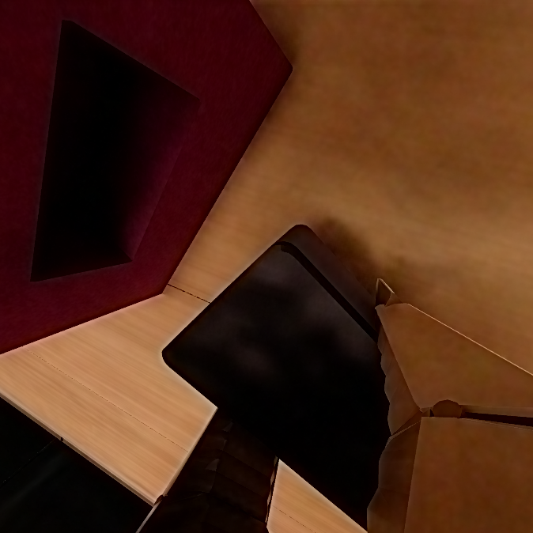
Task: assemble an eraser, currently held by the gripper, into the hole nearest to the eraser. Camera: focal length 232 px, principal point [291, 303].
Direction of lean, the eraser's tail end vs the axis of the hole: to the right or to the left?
Right

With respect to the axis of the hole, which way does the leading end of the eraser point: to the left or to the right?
Left

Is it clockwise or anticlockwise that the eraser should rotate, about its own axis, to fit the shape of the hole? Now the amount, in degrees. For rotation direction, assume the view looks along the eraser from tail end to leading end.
Anticlockwise, 1 degree

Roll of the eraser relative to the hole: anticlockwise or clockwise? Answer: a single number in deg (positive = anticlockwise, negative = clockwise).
-1

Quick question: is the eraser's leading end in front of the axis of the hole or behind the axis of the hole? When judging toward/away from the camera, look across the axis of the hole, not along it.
Behind

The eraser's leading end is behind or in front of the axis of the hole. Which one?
Behind
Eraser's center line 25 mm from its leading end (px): [281, 342]
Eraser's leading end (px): [225, 288]
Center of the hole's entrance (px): [113, 194]
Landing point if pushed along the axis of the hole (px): [136, 195]
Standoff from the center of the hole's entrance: 39.4 mm
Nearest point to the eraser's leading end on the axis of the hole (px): [210, 296]

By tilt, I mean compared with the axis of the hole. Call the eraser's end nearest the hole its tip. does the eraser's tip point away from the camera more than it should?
no
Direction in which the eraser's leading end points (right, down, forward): [-0.68, -0.70, -0.23]
